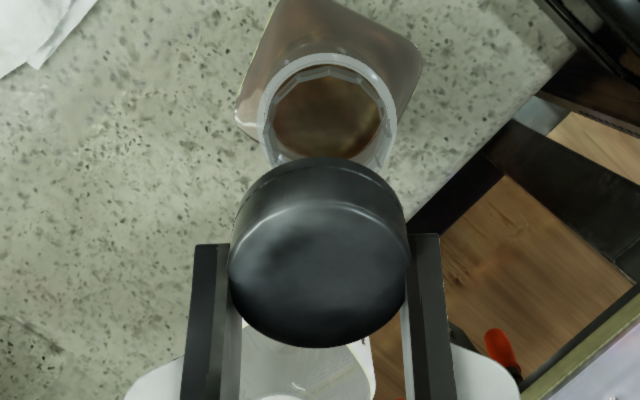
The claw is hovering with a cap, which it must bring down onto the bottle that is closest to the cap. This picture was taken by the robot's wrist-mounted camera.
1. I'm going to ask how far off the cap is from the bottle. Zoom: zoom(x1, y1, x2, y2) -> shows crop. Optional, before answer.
zoom(80, 10, 470, 400)
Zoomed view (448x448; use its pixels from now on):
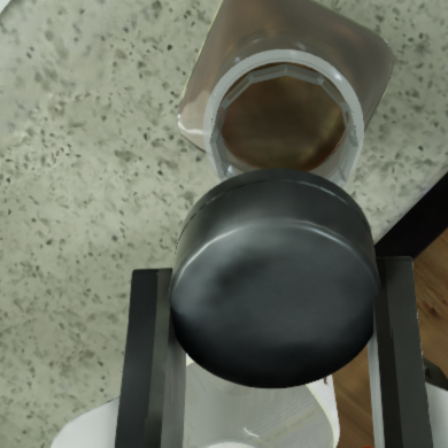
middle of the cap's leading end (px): (274, 254)
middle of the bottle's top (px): (284, 144)
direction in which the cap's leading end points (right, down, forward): [0.01, -0.52, 0.85]
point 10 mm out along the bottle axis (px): (284, 153)
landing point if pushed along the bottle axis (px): (275, 217)
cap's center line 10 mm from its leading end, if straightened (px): (274, 272)
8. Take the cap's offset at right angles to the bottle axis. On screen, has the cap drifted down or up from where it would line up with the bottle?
Down
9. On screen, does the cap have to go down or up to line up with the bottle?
Up
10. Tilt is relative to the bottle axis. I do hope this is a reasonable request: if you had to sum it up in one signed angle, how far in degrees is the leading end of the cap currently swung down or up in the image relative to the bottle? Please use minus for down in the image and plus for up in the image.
+15°
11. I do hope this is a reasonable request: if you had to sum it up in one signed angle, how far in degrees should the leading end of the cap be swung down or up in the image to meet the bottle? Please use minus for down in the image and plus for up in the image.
-15°
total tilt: 15°
